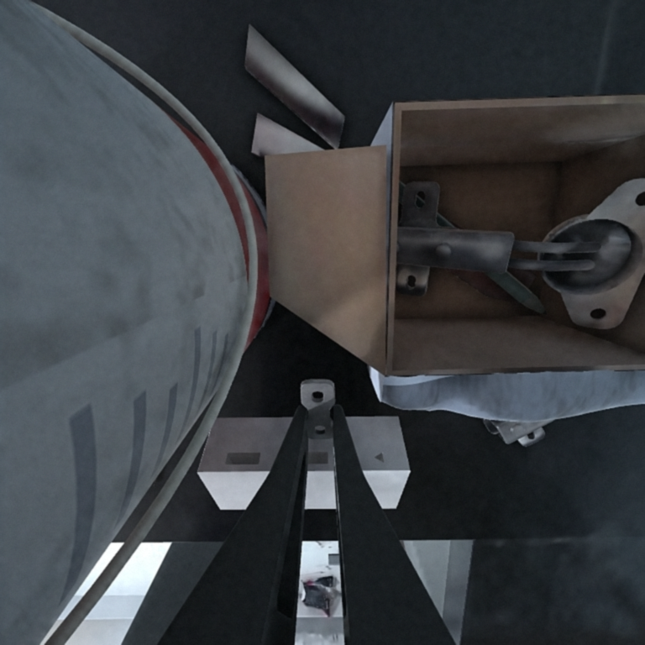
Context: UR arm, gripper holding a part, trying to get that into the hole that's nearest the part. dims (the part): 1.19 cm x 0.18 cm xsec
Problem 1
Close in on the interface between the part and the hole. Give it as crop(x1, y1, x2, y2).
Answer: crop(250, 370, 420, 540)
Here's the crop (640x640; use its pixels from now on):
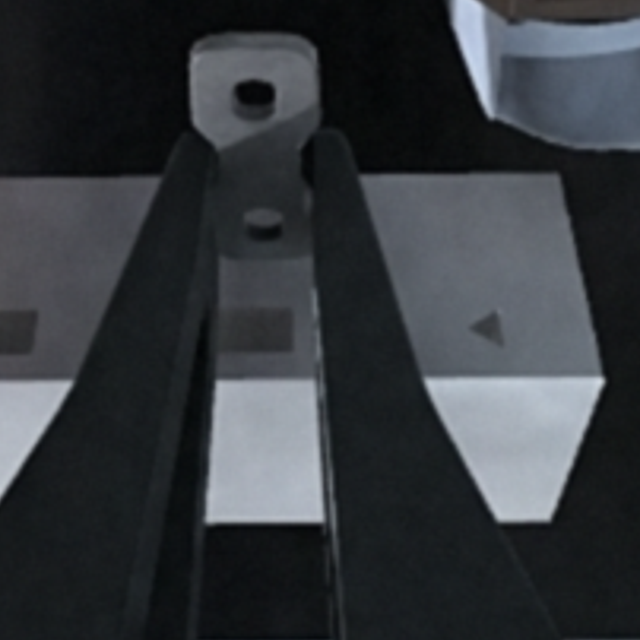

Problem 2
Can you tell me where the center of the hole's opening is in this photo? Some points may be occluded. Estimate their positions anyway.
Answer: [230, 330]

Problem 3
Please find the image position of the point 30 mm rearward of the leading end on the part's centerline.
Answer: [255, 99]

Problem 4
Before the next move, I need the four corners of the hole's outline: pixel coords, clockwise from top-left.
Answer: [169, 308], [293, 307], [294, 352], [165, 353]

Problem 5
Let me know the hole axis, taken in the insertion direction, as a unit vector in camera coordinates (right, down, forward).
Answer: [0.01, 0.77, 0.64]

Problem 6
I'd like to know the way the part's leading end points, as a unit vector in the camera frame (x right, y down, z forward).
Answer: [0.03, 0.74, 0.68]

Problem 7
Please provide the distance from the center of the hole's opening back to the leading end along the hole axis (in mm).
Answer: 23.2 mm

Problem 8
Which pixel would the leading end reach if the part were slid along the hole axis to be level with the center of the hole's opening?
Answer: [269, 352]

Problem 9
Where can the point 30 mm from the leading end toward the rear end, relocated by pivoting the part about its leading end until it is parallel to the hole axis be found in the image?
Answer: [260, 86]

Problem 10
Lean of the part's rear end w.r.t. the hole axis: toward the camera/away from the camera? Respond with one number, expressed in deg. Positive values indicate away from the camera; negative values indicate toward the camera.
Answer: -3

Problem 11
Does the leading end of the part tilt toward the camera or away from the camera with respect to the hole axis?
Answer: Away

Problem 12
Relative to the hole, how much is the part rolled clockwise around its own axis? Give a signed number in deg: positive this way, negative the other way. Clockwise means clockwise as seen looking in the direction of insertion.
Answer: 1

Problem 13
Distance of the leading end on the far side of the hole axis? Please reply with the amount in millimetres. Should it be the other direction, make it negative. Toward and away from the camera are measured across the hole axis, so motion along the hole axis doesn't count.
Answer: -3.1

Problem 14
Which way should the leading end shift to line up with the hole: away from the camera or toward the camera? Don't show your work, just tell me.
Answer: Away
